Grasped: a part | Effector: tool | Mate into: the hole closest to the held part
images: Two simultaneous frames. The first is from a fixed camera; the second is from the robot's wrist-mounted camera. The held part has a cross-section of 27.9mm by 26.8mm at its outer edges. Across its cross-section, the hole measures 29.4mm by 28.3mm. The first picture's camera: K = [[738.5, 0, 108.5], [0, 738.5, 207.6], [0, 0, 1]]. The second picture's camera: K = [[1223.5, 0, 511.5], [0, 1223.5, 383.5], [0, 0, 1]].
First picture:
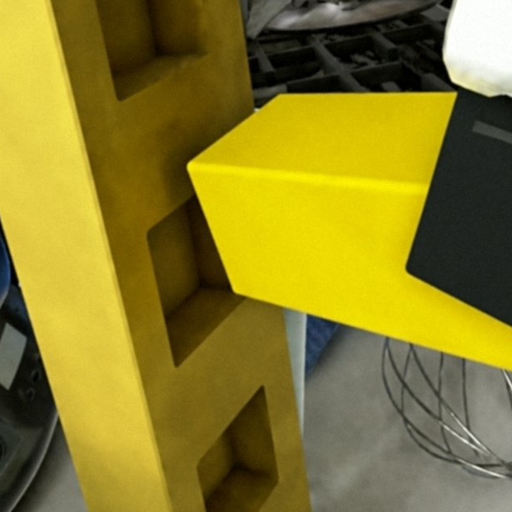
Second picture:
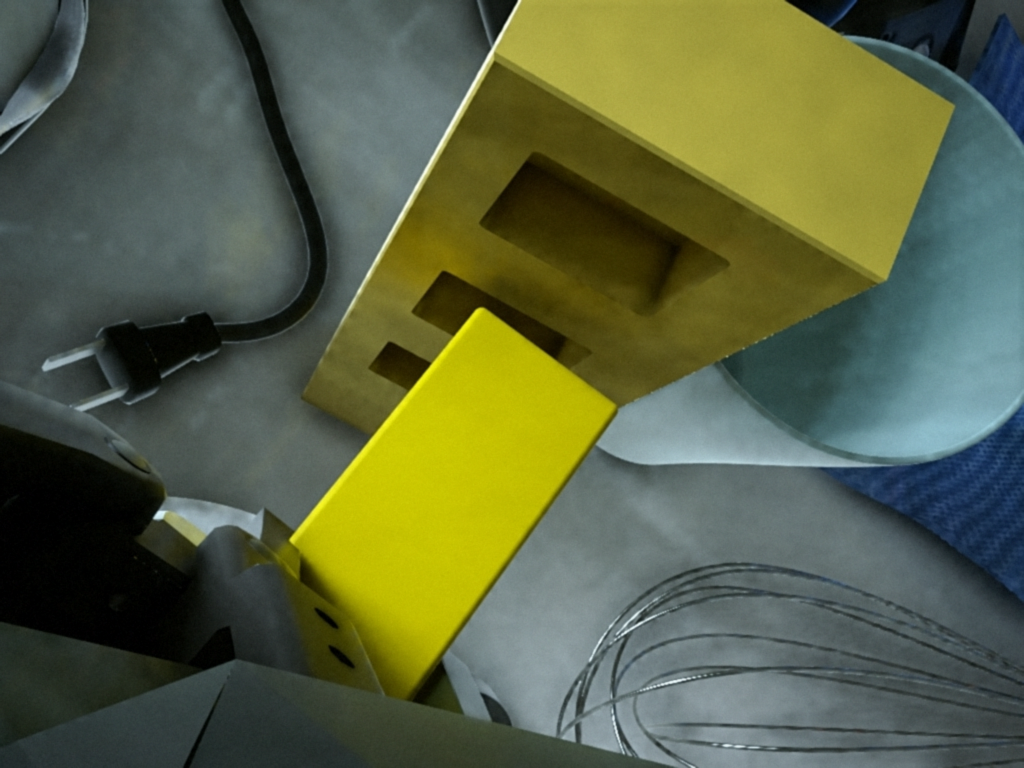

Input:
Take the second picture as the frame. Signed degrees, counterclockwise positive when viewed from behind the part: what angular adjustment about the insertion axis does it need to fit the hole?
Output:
-8

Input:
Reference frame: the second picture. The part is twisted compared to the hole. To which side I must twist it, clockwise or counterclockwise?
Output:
Clockwise

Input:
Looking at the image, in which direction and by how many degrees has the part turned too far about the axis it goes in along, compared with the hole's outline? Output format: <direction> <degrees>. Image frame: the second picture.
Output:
counterclockwise 8

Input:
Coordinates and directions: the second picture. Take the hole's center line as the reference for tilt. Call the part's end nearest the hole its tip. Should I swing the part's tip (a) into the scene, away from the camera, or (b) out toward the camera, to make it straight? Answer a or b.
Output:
b

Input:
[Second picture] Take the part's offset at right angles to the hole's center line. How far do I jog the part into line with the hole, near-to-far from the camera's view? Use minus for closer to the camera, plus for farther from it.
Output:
+11.9 mm

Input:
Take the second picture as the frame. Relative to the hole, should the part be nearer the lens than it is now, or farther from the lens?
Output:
Farther

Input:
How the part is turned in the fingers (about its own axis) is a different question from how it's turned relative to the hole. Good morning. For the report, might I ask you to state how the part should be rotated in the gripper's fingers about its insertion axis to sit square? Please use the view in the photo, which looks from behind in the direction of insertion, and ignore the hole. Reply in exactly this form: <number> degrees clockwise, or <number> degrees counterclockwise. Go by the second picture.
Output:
14 degrees clockwise

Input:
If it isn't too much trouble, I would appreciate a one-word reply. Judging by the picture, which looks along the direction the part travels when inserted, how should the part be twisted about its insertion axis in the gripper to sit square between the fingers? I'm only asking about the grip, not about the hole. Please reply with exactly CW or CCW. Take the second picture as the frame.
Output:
CW

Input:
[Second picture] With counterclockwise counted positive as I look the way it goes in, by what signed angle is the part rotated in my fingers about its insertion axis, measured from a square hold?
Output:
14°

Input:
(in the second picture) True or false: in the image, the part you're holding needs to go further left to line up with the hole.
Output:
True

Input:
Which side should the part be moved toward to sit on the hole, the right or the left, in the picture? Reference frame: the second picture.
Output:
left

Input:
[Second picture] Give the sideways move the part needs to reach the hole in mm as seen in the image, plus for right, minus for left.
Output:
-9.3 mm

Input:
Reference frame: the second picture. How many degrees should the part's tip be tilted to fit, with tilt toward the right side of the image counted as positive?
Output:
-11°

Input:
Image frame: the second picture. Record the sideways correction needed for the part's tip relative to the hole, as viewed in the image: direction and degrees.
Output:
Left, 11°
